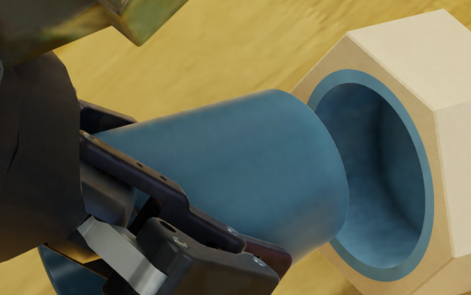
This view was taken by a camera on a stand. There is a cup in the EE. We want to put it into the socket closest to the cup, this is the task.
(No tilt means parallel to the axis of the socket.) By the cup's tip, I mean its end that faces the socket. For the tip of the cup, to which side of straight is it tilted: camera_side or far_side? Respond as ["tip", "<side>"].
["tip", "camera_side"]

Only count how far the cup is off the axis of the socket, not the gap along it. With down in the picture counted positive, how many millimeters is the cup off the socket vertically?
-10 mm

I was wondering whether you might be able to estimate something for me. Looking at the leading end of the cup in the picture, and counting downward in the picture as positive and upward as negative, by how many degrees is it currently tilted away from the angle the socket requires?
-9°

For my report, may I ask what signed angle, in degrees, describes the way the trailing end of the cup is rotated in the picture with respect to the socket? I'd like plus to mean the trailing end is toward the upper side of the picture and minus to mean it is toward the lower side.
-9°

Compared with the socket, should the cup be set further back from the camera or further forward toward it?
Further forward

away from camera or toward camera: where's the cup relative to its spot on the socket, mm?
away from camera, 1 mm

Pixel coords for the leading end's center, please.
[299, 163]

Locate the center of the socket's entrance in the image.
[365, 175]

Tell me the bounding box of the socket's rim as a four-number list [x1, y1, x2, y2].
[308, 82, 425, 267]

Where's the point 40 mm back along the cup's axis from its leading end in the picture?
[204, 207]

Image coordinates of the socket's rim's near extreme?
[419, 161]

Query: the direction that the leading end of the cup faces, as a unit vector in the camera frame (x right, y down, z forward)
[0.77, -0.36, 0.53]

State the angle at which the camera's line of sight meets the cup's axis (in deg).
59°

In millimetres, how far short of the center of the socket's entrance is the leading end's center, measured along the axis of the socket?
24 mm

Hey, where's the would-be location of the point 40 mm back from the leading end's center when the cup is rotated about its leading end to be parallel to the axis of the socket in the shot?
[201, 189]

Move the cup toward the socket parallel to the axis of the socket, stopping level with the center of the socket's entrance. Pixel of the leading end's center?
[355, 148]

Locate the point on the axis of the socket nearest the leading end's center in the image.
[308, 191]
